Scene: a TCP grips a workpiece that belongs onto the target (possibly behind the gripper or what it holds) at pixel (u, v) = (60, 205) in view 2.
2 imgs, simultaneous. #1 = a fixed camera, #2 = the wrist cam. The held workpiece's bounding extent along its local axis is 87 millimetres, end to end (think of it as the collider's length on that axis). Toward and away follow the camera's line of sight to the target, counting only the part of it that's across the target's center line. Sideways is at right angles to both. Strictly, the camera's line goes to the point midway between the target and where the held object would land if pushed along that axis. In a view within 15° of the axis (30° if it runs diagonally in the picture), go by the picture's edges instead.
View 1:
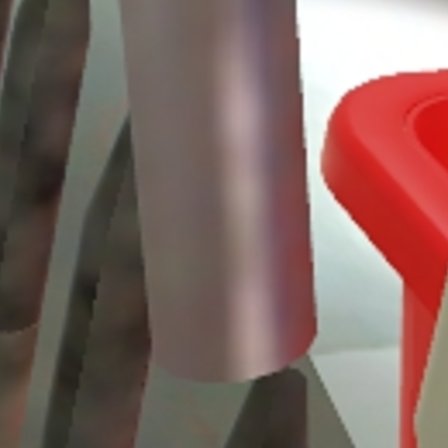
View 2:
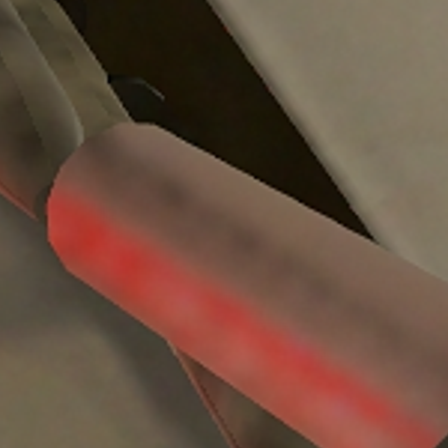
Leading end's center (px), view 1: (235, 338)
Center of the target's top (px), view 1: (281, 379)
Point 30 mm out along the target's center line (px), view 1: (359, 20)
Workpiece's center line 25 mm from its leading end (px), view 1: (211, 38)
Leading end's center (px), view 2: (124, 204)
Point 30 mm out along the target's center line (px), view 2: (177, 416)
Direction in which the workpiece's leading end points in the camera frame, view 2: [-0.56, -0.24, 0.80]
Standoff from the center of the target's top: 3 mm
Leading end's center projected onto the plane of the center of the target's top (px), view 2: (114, 188)
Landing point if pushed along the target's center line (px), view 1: (228, 370)
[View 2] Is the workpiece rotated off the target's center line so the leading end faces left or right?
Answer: Left
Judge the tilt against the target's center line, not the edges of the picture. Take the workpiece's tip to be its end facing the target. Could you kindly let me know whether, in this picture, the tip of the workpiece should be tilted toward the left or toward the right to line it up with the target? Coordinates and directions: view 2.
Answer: The tip should be tilted toward the right.
